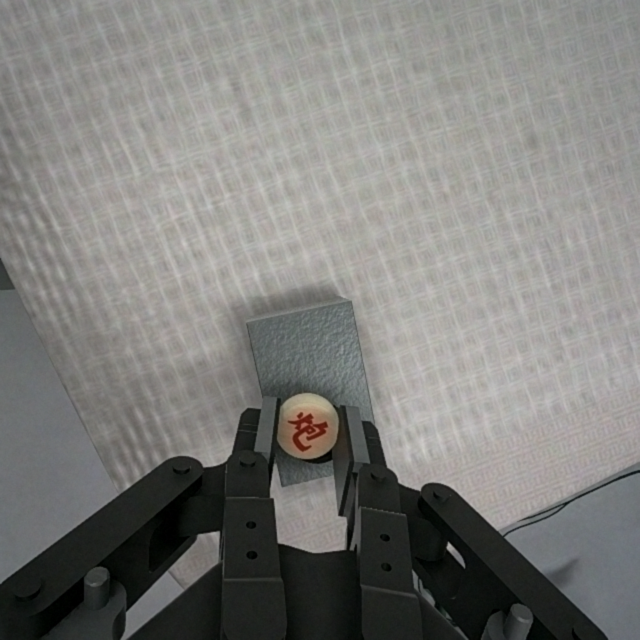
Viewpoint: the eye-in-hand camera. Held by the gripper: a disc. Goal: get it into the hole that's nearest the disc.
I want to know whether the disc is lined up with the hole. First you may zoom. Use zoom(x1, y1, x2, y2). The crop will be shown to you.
zoom(200, 340, 360, 500)
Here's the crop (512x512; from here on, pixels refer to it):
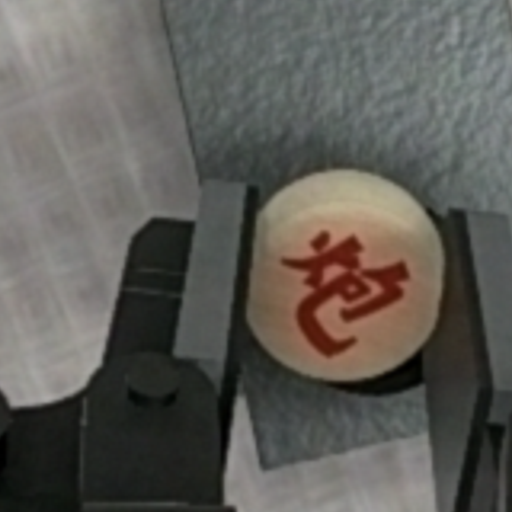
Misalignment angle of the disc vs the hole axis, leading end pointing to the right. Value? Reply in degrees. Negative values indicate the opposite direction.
7
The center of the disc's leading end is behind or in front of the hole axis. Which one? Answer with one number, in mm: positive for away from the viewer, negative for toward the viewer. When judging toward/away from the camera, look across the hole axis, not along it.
-9
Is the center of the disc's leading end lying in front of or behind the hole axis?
in front
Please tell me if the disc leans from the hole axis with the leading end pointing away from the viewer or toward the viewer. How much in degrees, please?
toward, 10°
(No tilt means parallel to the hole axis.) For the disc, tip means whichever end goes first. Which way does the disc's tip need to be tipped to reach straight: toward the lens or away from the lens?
Away from the lens, by 10°.
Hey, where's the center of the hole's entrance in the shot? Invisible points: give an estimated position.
[378, 297]
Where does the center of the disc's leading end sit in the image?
[341, 253]
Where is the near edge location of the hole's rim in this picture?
[347, 202]
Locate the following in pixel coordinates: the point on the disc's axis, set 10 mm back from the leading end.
[343, 294]
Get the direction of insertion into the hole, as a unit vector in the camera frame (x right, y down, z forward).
[-0.11, -0.10, 0.99]
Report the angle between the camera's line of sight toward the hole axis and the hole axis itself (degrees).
19°
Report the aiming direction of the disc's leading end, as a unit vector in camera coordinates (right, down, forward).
[-0.04, -0.30, 0.95]
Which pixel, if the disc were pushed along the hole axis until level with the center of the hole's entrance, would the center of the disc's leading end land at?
[337, 237]
